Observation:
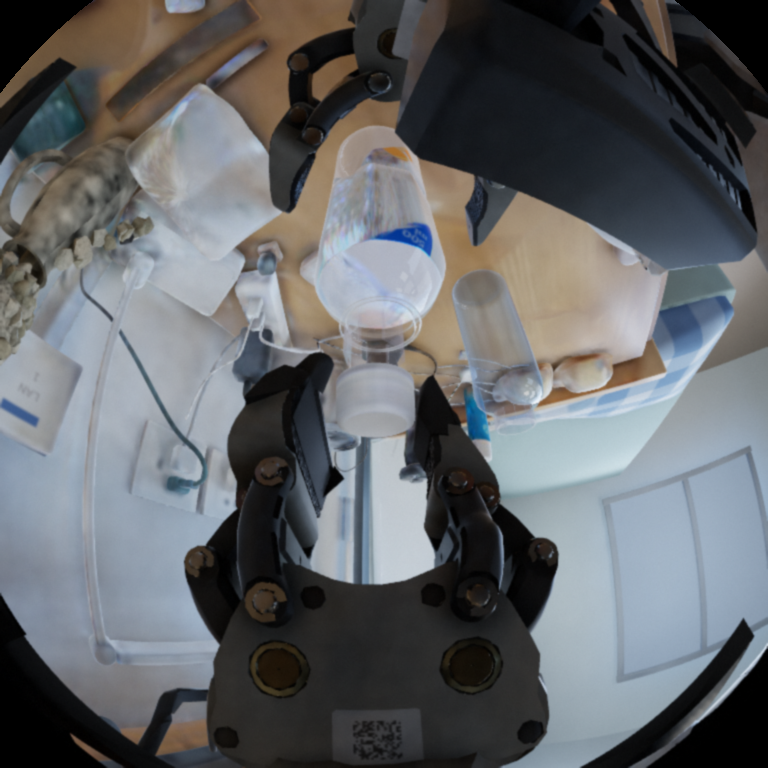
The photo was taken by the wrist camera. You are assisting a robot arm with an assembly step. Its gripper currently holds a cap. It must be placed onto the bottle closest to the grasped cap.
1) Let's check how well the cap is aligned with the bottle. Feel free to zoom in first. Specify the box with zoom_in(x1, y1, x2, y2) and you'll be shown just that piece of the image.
zoom_in(280, 310, 420, 450)
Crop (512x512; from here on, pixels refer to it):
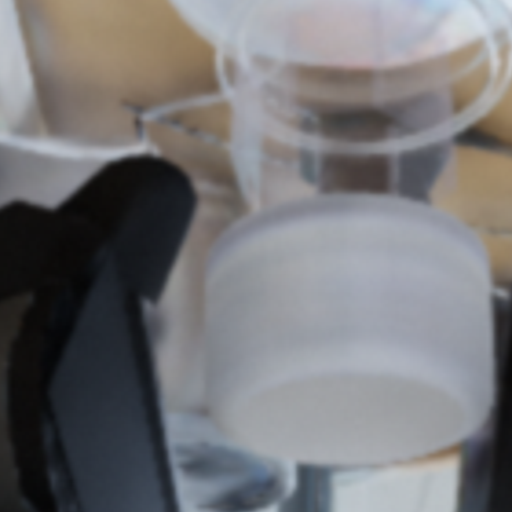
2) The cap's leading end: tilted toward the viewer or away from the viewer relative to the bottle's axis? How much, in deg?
2° toward
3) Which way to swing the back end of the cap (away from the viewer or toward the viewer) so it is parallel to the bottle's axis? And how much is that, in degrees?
2° toward
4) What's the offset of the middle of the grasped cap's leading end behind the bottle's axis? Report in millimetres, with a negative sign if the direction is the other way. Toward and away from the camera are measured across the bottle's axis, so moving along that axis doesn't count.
7.1
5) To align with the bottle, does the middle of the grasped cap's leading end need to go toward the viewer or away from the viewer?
Toward
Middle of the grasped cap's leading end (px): (347, 268)
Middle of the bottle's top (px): (345, 172)
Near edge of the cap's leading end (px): (346, 190)
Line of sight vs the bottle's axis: 55°
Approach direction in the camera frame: [-0.02, -0.86, 0.51]
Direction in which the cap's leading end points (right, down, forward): [-0.03, -0.87, 0.49]
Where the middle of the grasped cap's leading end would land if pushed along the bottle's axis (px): (346, 210)
